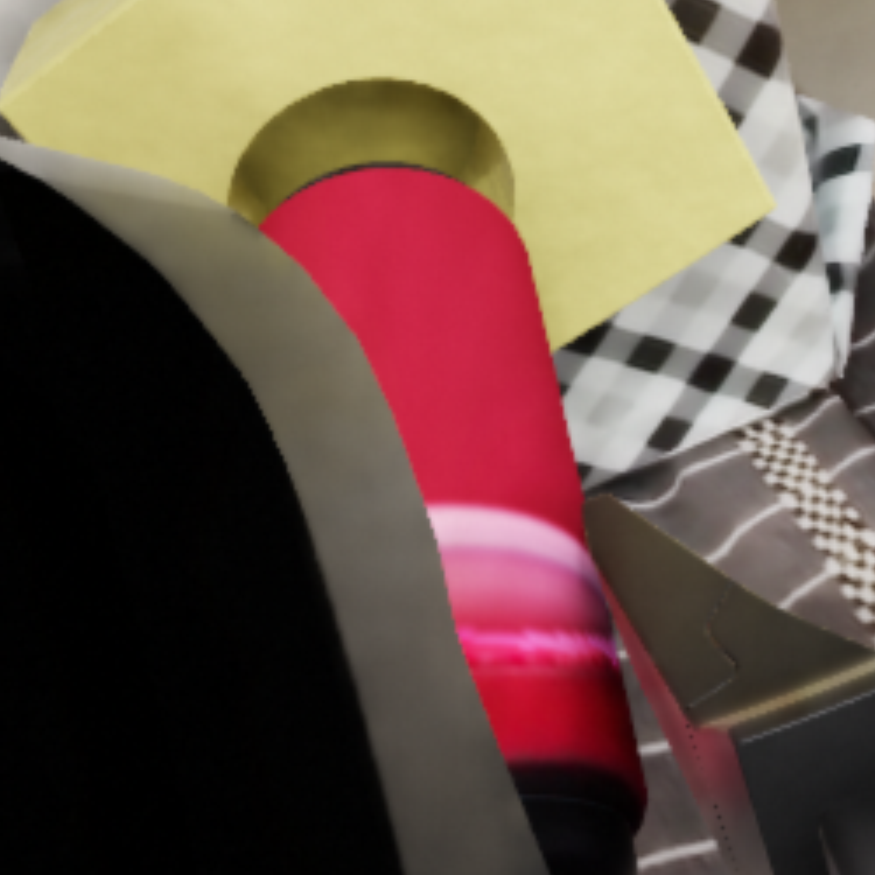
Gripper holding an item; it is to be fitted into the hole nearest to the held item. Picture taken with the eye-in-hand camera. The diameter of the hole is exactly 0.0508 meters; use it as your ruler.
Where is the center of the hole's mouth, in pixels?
(372, 210)
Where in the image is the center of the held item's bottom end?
(380, 270)
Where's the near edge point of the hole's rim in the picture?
(345, 81)
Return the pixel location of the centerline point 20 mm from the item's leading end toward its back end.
(389, 343)
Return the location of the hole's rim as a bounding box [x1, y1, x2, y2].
[227, 78, 514, 325]
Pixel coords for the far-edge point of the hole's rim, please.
(397, 322)
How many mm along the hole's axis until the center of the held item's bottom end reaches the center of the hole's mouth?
7 mm
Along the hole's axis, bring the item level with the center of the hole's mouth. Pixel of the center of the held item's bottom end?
(376, 248)
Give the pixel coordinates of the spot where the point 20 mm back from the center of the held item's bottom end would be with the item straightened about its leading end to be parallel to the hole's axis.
(396, 342)
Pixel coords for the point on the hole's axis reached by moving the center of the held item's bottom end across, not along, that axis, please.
(377, 231)
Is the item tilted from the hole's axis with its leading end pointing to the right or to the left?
right
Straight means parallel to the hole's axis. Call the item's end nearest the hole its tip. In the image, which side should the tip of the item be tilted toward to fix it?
Left
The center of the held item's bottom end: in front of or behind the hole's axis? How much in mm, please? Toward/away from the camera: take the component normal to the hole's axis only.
8 mm behind
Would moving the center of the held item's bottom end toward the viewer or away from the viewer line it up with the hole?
toward
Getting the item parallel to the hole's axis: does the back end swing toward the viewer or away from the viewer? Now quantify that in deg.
0°
